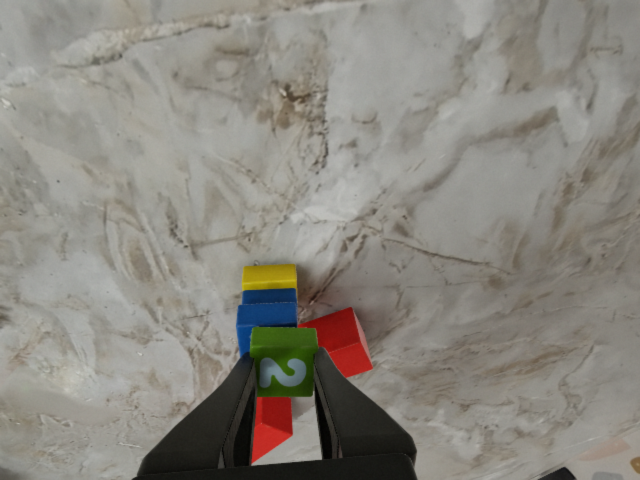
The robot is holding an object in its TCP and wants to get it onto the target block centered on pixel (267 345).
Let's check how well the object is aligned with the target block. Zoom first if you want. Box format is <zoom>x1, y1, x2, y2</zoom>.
<zoom>210, 260, 350, 400</zoom>
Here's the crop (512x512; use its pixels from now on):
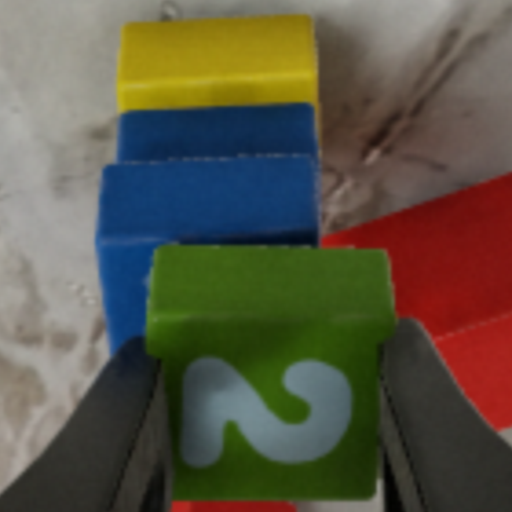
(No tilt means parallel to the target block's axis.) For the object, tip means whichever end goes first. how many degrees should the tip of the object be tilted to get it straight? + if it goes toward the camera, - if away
+11°
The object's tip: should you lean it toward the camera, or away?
toward
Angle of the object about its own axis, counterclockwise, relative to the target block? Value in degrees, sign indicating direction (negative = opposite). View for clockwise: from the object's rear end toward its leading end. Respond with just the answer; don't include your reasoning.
-5
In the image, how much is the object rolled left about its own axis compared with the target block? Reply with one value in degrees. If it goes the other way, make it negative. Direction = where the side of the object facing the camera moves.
-5
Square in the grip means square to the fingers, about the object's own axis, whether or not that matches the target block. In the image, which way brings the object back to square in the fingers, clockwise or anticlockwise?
anticlockwise
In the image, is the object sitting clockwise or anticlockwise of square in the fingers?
clockwise
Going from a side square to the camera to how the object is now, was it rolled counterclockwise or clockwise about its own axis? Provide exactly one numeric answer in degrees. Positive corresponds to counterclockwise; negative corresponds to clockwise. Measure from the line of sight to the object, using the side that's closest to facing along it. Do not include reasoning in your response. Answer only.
-3
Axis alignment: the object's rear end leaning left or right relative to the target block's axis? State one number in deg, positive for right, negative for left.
-1
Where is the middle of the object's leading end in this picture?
(266, 335)
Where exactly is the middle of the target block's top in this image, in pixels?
(212, 311)
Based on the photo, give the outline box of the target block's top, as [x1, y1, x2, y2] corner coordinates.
[89, 228, 321, 388]
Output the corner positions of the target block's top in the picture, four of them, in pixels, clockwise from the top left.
(89, 243), (318, 228), (321, 372), (112, 388)
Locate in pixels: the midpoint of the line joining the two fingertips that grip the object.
(266, 362)
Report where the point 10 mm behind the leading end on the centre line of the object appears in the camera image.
(266, 390)
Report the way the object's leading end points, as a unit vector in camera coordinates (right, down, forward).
[-0.09, -0.40, 0.91]
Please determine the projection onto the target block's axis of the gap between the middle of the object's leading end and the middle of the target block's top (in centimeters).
0.5
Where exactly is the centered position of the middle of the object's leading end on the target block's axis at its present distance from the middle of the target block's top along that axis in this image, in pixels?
(211, 341)
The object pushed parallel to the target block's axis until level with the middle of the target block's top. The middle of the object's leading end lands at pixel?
(265, 305)
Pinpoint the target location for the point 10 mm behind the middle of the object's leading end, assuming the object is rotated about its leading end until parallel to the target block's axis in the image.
(268, 401)
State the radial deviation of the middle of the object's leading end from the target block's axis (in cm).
0.7
